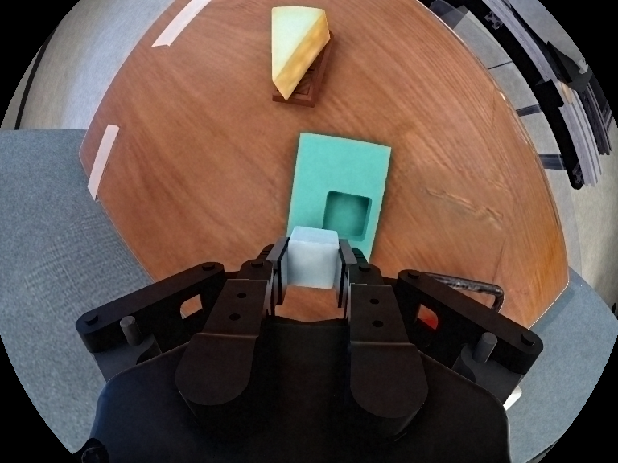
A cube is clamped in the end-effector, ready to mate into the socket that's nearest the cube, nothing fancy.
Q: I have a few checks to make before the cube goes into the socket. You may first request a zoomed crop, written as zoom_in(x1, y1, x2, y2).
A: zoom_in(210, 120, 390, 300)
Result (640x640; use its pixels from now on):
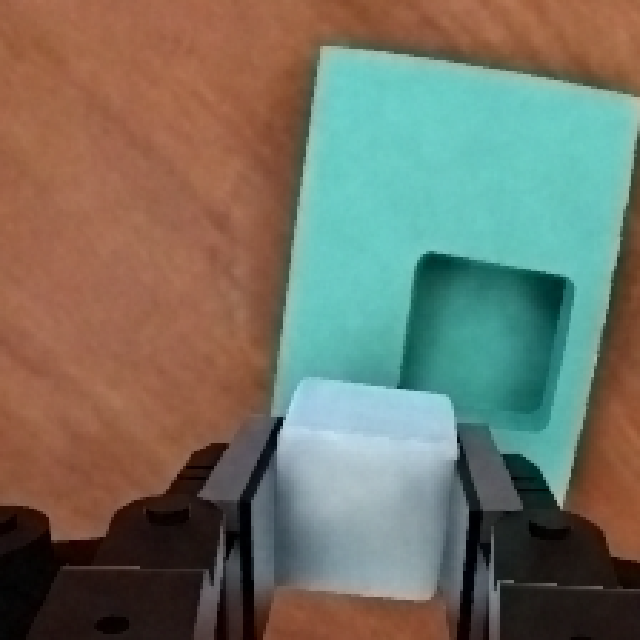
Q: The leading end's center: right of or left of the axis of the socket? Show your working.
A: Leading end at (366, 461), socket at (484, 346)
Gap along the axis ≈ 23.9 mm
Pushed straight in, it lands at (379, 419)
Its miss has a component of 102.6 px left
Scale that way ≈ 5.31 px/mm
Offset = 102.6 / 5.31 = 19.3 mm
Answer: left
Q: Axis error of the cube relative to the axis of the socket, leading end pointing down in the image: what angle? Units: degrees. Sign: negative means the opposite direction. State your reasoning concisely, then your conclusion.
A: Leading end at (366, 461)
20 mm back along its center line: (364, 512)
If it were straight, that would be at (352, 508)
The difference has a component of 3.3 px down in the image
At about 6.59 px/mm, that's 3.3 / 6.59 = 0.5 mm
Its rear end leans asin(0.5 / 20) = 1° that way, so its leading end points up in the image
Answer: -1
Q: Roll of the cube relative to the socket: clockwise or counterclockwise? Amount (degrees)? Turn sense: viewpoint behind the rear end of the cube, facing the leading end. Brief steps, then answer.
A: Across its leading end, its midline runs from (290, 451) to (442, 470)
Matched to the socket, that would run from (291, 449) to (442, 471)
So it's rolled about 1° counterclockwise
Answer: 1° counterclockwise
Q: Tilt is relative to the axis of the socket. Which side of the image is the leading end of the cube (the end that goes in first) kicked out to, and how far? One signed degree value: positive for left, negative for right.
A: 5°
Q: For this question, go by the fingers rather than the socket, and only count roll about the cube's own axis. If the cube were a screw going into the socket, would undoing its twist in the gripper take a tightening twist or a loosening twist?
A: It would take a loosening twist of 5 degrees.
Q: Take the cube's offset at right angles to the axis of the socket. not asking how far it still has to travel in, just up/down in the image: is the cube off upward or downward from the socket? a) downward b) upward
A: a
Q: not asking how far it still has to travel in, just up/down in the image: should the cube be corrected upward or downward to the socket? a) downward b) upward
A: b
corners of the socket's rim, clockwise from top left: (417, 249), (578, 278), (545, 439), (391, 412)
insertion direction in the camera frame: [0.12, -0.25, 0.96]
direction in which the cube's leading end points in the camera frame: [0.04, -0.28, 0.96]
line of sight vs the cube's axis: 21°
